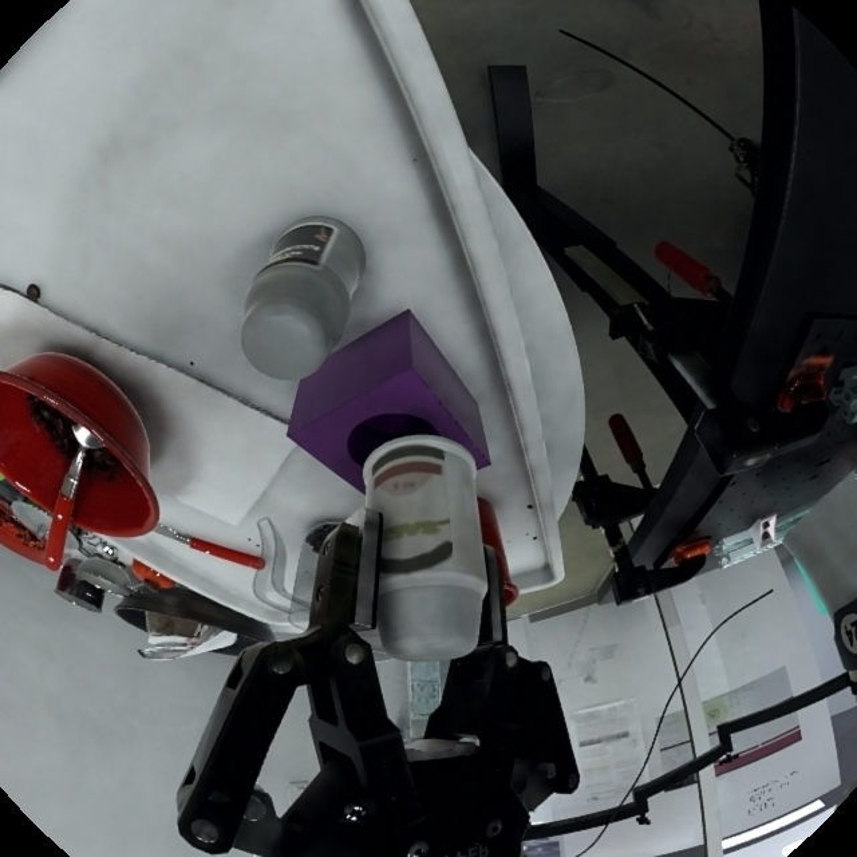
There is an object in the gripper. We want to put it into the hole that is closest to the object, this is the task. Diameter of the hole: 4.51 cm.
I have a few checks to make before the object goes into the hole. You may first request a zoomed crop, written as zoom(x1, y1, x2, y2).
zoom(210, 240, 660, 690)
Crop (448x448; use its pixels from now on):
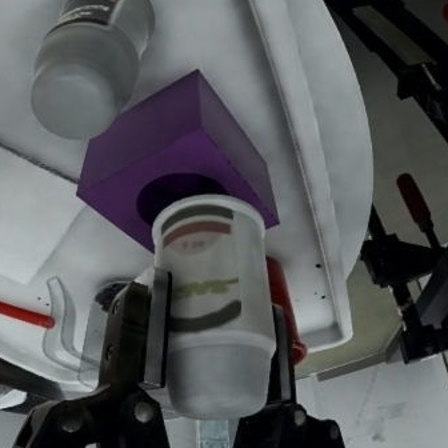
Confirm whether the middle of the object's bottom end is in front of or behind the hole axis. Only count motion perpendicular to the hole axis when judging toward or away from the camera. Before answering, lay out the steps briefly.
Leading end at (208, 230), hole at (183, 206)
Gap along the axis ≈ 27.9 mm
Pushed straight in, it lands at (205, 179)
Its miss has a component of 25.8 px toward the viewer
Scale that way ≈ 1.46 px/mm
Offset = 25.8 / 1.46 = 17.7 mm
Final answer: In front
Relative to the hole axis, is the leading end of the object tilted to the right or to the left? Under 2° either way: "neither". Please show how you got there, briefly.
Leading end at (208, 230)
50 mm back along its center line: (215, 352)
If it were straight, that would be at (217, 353)
The difference has a component of 1.7 px to the left
At about 3.1 px/mm, that's 1.7 / 3.1 = 0.5 mm
Its tail end leans asin(0.5 / 50) = 1° that way, so its leading end points to the right
Final answer: neither
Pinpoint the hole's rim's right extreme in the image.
(230, 204)
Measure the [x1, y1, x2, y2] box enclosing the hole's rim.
[136, 172, 230, 234]
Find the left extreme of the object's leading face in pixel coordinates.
(152, 232)
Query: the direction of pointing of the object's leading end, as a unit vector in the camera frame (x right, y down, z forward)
[-0.06, -0.72, 0.69]
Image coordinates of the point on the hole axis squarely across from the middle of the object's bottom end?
(184, 256)
